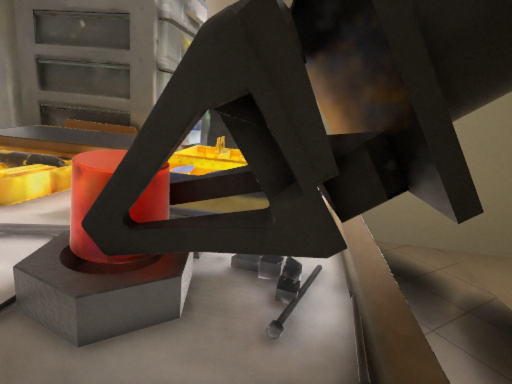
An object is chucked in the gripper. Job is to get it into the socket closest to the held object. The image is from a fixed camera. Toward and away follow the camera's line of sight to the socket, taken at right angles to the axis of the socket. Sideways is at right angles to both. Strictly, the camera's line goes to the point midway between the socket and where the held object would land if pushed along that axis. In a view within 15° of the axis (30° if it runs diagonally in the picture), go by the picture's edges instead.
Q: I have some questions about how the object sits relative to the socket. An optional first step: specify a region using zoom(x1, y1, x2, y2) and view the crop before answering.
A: zoom(0, 130, 230, 360)
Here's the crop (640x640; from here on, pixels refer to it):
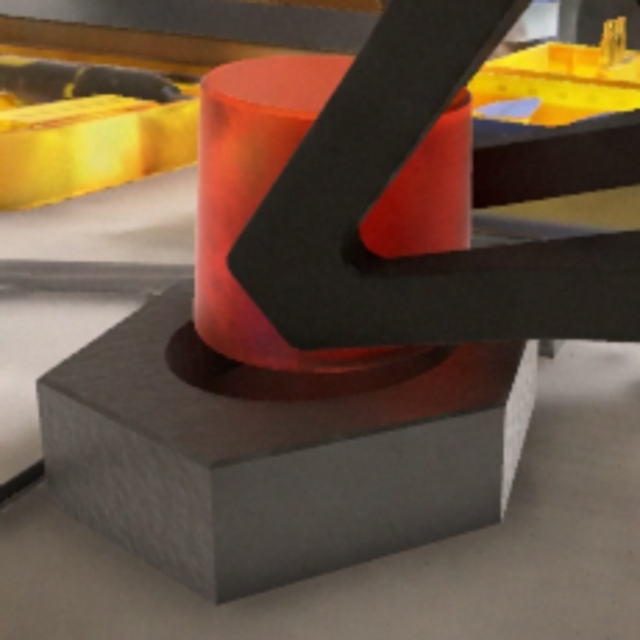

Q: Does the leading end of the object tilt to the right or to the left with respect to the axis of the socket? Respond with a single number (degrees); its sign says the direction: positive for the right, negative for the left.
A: -1

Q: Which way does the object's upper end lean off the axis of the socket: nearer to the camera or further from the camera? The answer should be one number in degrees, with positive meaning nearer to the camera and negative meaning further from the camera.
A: +4

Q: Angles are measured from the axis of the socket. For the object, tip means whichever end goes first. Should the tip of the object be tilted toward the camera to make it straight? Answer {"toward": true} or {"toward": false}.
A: {"toward": true}

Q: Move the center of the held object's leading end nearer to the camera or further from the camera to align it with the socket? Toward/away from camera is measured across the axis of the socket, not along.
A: Nearer

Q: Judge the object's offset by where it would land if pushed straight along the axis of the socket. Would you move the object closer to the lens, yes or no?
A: Yes

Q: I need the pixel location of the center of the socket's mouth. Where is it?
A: [324, 333]

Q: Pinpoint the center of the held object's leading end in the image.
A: [339, 305]

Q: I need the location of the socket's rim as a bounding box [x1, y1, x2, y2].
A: [165, 282, 464, 402]

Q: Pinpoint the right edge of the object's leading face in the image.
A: [468, 299]

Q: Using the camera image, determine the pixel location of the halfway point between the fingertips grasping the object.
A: [320, 235]

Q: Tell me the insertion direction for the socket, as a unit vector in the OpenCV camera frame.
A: [-0.09, 0.97, 0.24]

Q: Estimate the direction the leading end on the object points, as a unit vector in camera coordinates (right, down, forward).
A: [-0.14, 0.94, 0.30]

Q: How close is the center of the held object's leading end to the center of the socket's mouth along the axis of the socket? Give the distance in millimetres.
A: 2 mm

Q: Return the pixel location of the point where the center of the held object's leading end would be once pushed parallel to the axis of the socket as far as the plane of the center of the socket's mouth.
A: [340, 317]

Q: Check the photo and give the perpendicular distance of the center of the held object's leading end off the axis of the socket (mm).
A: 5
